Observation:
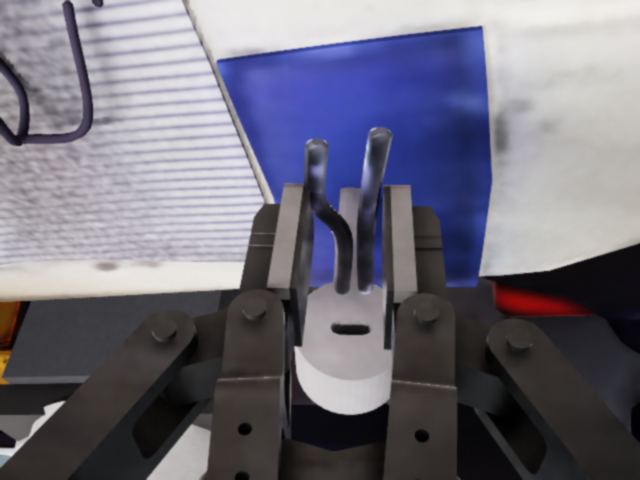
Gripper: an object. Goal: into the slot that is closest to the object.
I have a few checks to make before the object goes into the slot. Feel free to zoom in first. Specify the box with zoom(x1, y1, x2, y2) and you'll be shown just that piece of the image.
zoom(250, 180, 440, 370)
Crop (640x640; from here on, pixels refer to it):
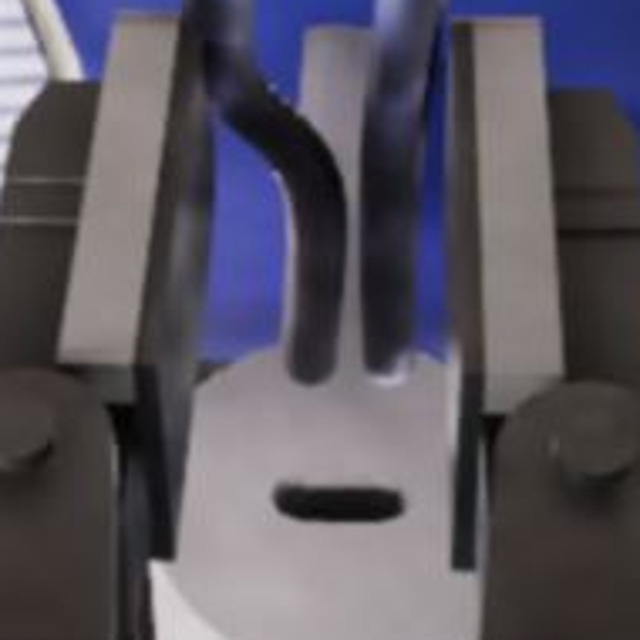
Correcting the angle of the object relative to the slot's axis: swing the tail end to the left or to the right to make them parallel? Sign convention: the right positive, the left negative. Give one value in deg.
0
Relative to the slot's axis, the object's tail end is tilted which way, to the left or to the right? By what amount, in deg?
0 degrees
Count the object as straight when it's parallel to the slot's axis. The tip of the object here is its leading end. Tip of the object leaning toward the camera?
No
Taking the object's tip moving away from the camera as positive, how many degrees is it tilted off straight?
2°
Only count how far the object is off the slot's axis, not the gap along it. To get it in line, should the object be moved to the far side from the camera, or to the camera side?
To the camera side, 8.4 mm.
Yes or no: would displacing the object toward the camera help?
Yes
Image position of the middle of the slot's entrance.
(341, 497)
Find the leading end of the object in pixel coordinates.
(348, 375)
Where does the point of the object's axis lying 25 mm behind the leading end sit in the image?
(357, 229)
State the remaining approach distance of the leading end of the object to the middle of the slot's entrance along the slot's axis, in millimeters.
8.4 mm
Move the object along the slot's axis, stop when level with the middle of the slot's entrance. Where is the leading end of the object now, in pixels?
(345, 421)
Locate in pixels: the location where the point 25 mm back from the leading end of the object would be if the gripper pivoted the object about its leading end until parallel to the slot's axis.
(357, 219)
